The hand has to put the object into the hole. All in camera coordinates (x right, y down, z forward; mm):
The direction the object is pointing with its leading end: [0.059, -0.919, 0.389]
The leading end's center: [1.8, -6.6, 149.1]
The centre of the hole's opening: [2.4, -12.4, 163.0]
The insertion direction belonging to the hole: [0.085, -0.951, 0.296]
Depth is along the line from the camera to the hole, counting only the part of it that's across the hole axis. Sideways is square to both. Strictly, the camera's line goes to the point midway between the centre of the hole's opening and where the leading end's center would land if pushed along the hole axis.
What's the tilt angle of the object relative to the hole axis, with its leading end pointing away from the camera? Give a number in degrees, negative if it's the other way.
5.6
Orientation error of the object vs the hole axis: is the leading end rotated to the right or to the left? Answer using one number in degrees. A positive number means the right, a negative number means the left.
-1.4
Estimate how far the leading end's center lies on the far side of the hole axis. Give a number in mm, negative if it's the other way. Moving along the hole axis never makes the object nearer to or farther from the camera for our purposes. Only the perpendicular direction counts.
-11.6
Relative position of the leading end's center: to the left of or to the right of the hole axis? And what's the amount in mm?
0.0 mm
